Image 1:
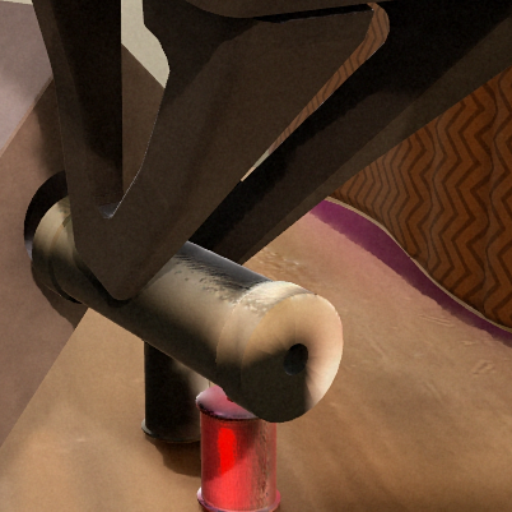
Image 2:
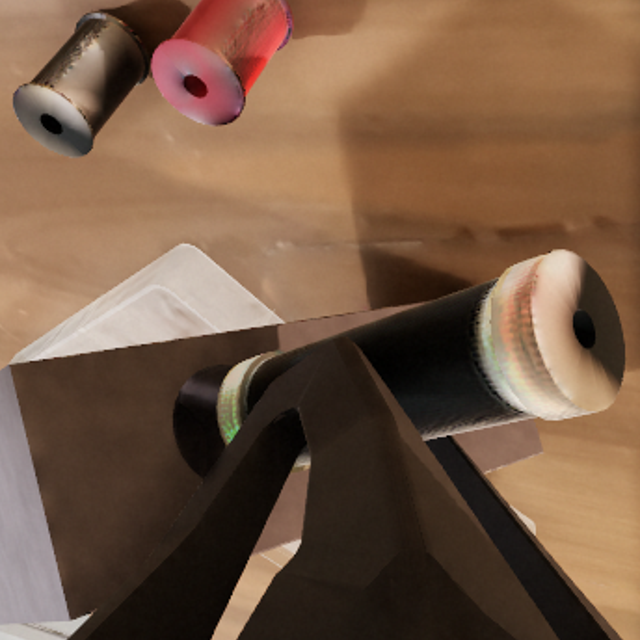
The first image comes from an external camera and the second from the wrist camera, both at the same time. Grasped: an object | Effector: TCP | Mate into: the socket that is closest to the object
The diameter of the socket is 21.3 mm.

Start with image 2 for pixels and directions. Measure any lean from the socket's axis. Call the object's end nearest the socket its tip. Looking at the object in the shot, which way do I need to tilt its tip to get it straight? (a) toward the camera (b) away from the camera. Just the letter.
b
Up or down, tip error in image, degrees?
Up 2°
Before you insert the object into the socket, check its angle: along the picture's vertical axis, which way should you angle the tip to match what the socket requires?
Down
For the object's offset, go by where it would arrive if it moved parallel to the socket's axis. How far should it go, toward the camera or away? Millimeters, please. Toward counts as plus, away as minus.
+3.3 mm
